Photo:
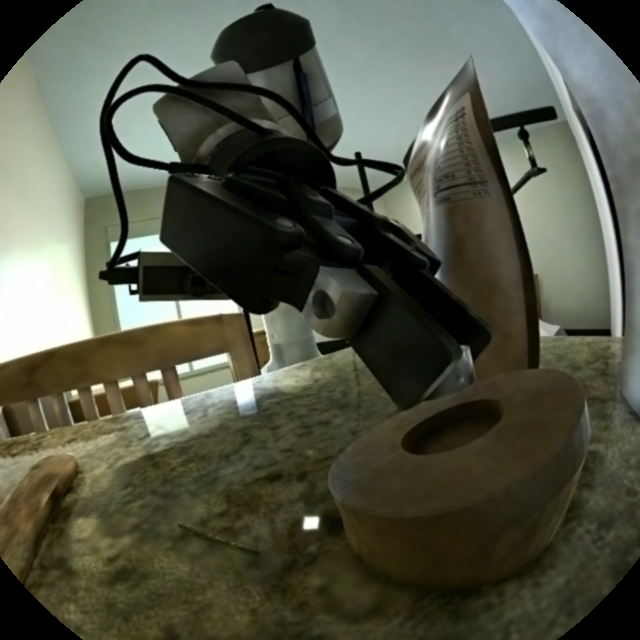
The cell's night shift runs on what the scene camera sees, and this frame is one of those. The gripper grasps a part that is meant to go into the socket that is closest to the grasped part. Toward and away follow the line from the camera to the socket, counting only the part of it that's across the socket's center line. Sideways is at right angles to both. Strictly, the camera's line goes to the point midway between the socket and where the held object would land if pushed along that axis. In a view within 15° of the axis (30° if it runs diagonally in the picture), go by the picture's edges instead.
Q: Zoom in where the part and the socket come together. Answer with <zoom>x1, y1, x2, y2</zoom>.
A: <zoom>350, 320, 540, 510</zoom>
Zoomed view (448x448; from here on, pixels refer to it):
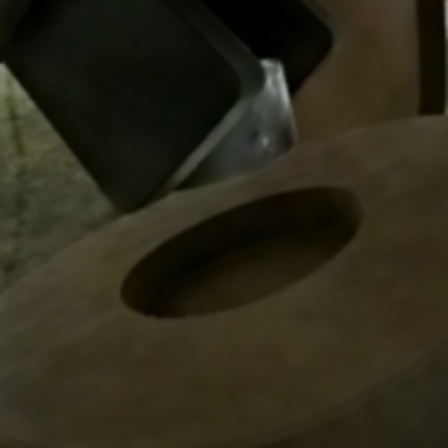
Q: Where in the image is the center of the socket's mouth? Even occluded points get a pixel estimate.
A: [240, 246]
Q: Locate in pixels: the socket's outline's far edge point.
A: [227, 209]
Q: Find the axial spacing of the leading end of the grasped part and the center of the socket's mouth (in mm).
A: 11
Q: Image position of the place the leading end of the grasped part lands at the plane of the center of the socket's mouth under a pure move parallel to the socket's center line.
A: [221, 238]
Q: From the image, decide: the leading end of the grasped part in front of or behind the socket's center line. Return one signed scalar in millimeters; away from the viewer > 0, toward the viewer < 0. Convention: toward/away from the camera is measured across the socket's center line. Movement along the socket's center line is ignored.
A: 6
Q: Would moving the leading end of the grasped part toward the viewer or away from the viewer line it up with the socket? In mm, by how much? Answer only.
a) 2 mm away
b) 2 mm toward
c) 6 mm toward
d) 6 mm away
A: c
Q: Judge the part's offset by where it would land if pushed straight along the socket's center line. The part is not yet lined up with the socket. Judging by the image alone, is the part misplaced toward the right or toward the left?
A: Toward the left
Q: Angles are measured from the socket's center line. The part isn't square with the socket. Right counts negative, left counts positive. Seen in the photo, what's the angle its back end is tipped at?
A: -9°
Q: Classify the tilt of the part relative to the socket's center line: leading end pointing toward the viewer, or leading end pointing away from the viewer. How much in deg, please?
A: 4 degrees toward
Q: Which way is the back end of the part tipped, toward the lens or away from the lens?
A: Away from the lens
